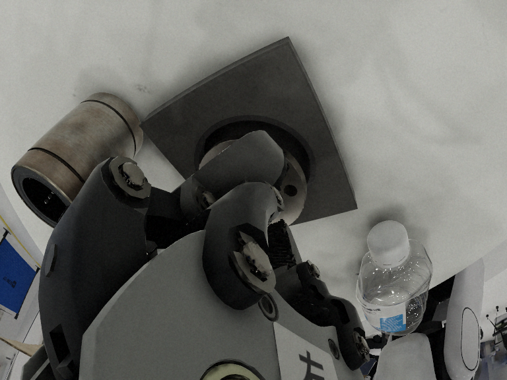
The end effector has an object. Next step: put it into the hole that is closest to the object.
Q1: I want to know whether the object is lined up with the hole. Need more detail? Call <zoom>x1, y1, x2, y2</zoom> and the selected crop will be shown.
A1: <zoom>160, 50, 380, 270</zoom>
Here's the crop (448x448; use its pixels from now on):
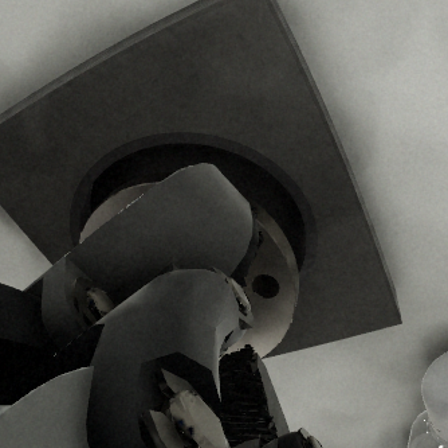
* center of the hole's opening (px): (190, 244)
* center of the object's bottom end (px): (187, 274)
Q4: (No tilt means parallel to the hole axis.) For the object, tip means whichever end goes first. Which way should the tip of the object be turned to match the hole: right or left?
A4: Left
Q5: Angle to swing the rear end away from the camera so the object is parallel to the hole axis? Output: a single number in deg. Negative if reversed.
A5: 6.0
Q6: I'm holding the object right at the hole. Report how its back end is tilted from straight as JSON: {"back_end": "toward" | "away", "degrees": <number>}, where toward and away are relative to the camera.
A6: {"back_end": "toward", "degrees": 6.0}
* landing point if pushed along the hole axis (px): (193, 247)
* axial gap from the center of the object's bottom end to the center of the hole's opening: 11 mm
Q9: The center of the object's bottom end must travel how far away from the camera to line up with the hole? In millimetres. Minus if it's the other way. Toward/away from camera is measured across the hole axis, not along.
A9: -1
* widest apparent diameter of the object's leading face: 222 px
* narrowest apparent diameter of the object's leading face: 173 px
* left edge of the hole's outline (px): (79, 223)
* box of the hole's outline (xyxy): [80, 143, 305, 321]
